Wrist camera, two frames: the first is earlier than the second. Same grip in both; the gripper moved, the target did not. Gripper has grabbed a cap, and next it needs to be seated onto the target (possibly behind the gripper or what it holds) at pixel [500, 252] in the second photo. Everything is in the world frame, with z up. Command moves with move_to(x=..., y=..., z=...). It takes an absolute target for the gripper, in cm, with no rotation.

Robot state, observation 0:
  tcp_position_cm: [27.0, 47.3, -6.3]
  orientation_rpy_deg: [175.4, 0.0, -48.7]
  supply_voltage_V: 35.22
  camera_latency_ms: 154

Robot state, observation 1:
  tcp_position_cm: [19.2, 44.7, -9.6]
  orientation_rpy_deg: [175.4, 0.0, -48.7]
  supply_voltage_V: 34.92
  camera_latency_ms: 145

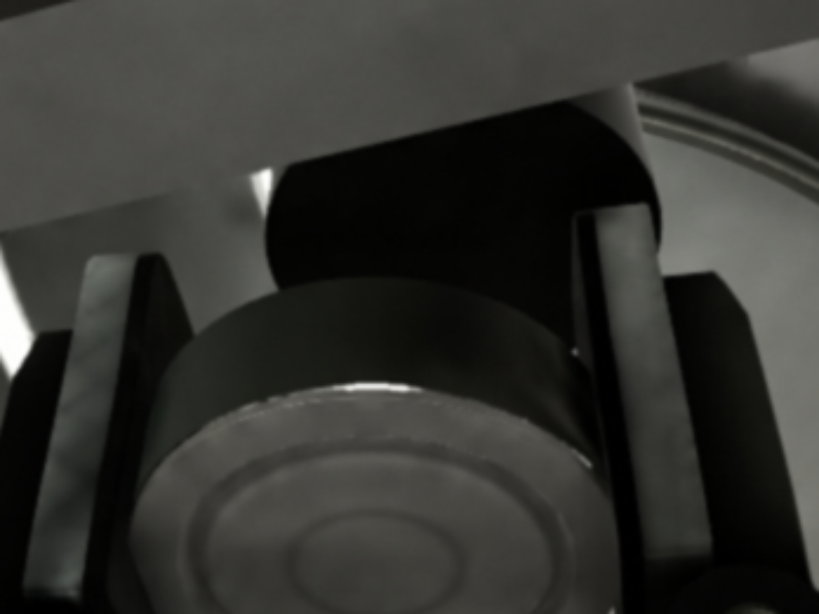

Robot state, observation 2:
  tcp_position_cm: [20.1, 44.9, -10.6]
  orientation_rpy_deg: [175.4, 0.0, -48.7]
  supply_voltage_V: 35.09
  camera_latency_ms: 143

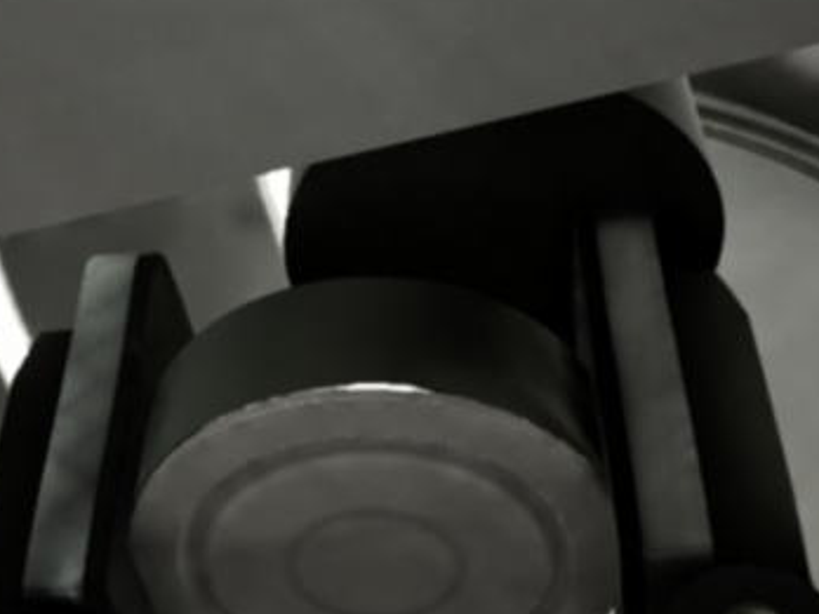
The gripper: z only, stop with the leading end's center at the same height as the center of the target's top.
move_to(x=20.1, y=44.9, z=-12.2)

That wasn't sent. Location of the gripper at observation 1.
[19.2, 44.7, -9.6]

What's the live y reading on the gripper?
44.9 cm
